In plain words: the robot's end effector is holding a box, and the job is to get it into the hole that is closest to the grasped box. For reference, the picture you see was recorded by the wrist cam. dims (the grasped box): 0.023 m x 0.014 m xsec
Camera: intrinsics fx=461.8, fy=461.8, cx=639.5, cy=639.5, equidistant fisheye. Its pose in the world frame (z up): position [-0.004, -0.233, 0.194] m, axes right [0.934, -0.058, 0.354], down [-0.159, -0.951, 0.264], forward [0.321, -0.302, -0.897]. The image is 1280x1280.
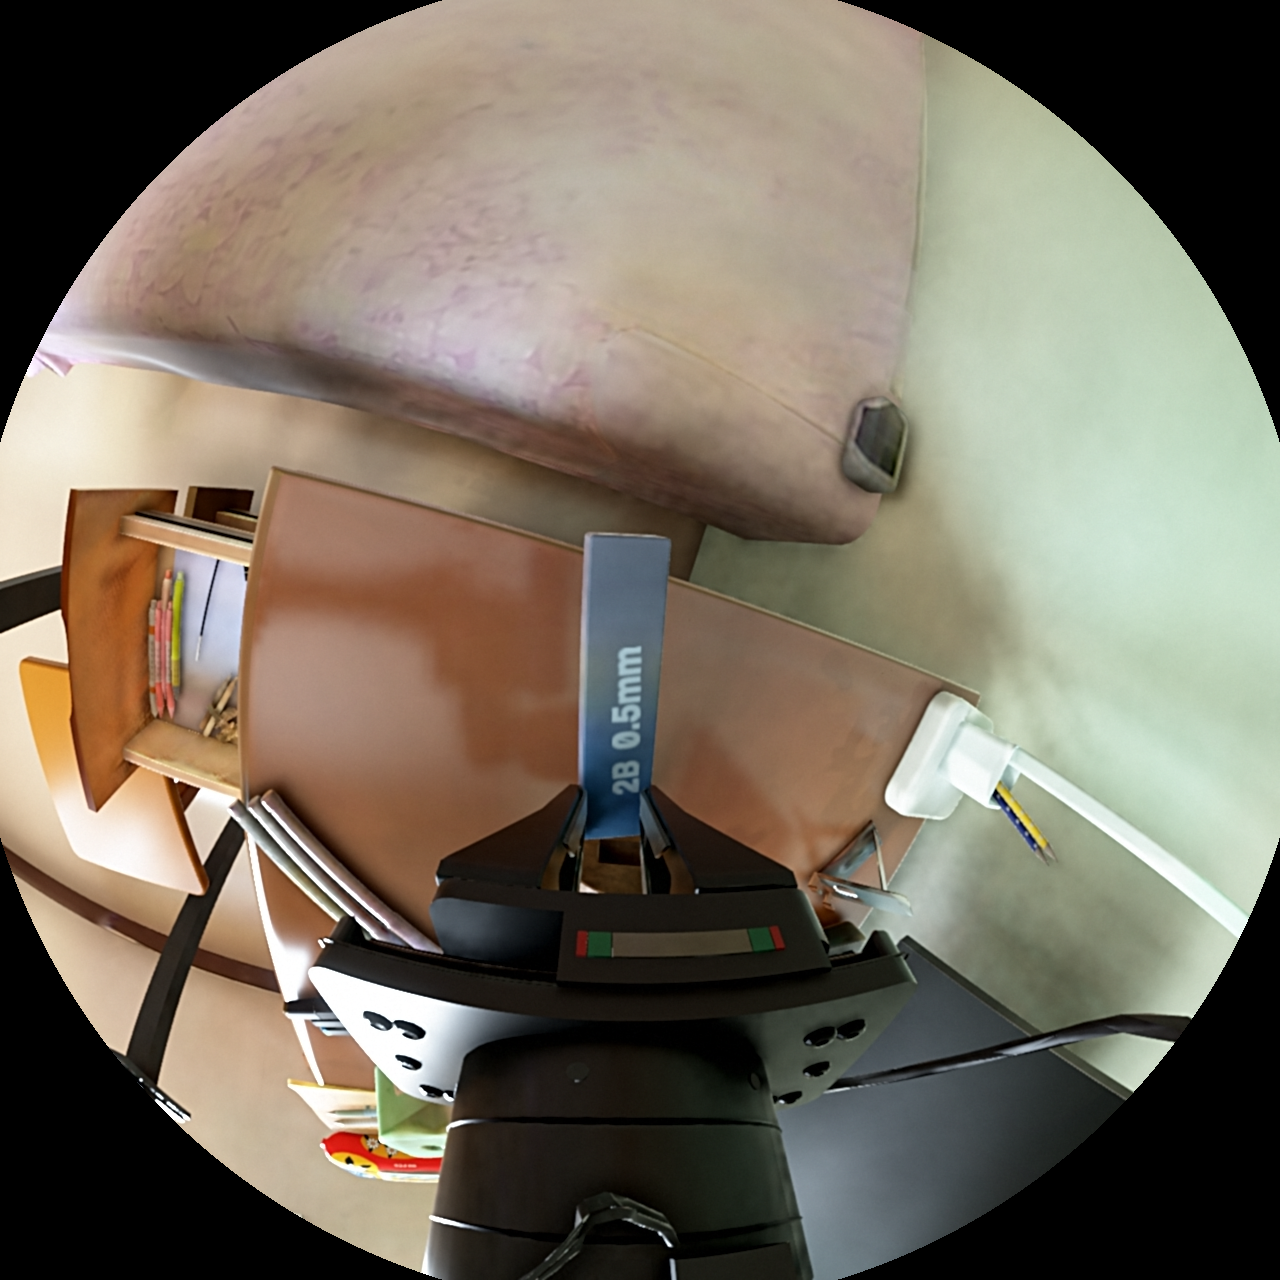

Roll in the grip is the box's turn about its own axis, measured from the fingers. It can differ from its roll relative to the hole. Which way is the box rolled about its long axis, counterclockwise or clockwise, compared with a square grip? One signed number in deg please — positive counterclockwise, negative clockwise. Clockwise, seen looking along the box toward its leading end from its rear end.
10.6
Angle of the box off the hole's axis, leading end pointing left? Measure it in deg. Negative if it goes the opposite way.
-0.8
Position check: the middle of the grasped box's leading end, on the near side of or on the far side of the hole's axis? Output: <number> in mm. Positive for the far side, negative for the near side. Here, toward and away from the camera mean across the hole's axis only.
-4.3
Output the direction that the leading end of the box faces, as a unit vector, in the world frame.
[-0.13, -0.99, -0.01]
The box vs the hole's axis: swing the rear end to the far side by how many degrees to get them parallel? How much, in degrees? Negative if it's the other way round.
0.9
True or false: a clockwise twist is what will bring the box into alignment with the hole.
True
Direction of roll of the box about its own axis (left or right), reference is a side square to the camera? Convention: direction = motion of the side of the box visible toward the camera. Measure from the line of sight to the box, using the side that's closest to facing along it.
Right
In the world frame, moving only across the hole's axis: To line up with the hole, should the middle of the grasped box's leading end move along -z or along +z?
-z
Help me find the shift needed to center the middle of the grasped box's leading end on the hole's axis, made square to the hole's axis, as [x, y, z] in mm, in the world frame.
[7.8, -1.1, -1.5]
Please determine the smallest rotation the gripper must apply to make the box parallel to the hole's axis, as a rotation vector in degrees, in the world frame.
[-1, 0, -1]
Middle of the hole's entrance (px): (628, 852)
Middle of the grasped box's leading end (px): (611, 826)
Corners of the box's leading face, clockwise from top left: (578, 816), (638, 812), (647, 835), (582, 840)
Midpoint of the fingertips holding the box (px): (614, 805)
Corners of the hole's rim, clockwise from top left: (599, 838), (658, 843), (658, 867), (595, 862)
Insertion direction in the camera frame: [-0.08, 0.96, 0.25]
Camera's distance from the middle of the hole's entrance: 18.6 cm
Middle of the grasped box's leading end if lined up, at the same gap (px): (630, 820)
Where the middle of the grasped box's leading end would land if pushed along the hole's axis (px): (609, 858)
